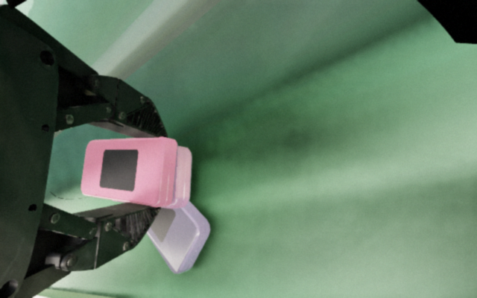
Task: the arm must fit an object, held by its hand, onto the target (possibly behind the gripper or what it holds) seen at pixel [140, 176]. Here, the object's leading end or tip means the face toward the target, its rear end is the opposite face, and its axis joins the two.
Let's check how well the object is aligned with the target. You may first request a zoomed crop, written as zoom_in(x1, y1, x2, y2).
zoom_in(90, 70, 230, 210)
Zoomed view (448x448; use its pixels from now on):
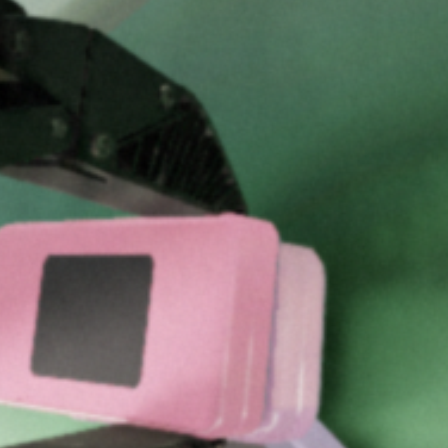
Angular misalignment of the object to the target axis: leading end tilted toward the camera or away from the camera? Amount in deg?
Away, 7°
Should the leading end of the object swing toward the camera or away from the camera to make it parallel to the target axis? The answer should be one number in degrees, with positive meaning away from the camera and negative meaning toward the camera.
-7
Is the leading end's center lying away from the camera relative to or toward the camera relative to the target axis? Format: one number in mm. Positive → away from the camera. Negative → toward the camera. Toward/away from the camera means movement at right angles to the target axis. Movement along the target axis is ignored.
-2.8
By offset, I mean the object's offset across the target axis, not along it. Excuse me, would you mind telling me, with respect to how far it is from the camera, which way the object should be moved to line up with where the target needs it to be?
Farther from the camera
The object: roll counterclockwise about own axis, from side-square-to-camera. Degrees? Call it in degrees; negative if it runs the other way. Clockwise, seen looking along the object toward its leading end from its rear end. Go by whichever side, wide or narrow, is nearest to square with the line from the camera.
0
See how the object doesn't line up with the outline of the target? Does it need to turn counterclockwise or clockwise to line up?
counterclockwise
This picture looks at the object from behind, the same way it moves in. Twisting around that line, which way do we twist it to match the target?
Counterclockwise.
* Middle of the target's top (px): (159, 340)
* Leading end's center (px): (139, 320)
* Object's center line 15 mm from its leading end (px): (90, 317)
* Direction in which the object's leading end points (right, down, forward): [0.47, 0.13, 0.87]
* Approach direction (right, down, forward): [0.57, 0.13, 0.81]
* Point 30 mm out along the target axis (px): (54, 336)
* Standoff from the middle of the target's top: 8.7 mm
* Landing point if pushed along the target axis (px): (166, 321)
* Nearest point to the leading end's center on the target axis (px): (131, 339)
